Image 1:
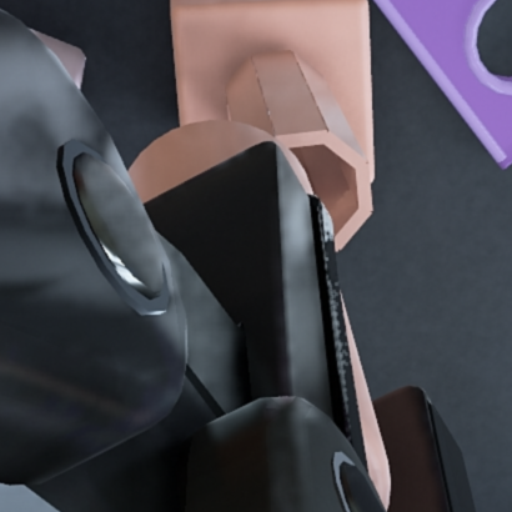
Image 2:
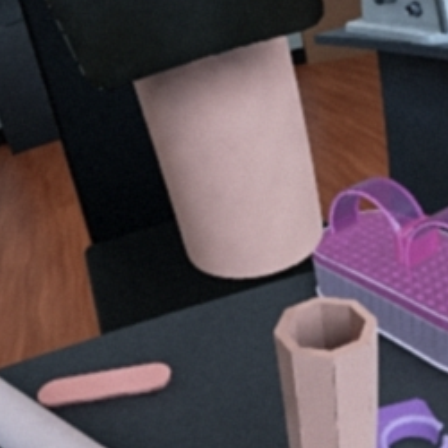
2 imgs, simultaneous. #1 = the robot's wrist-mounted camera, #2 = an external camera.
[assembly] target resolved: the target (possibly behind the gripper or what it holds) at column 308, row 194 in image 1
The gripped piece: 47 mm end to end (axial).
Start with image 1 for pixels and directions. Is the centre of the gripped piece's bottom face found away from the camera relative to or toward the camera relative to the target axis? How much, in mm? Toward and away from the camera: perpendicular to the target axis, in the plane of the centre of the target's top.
Toward, 3.7 mm
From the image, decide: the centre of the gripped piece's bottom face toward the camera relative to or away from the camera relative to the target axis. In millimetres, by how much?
Toward, 3.7 mm
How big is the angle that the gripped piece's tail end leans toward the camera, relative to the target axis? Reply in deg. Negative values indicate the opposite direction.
-6
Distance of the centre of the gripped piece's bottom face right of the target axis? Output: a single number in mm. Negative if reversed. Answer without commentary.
-8.9
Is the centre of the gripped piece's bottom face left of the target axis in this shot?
Yes
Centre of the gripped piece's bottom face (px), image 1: (216, 212)
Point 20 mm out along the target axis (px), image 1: (329, 258)
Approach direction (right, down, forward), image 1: [-0.14, -0.34, 0.93]
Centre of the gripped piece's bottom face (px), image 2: (254, 235)
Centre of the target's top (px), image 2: (325, 325)
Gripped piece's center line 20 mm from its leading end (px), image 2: (218, 92)
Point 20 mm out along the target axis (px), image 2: (309, 183)
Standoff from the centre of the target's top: 11.3 mm
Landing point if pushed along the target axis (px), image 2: (266, 307)
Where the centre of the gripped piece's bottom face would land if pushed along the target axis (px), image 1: (213, 179)
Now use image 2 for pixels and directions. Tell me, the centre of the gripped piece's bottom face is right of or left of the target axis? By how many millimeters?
Left, 7.7 mm
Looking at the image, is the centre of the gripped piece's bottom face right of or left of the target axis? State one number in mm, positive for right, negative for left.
-7.7
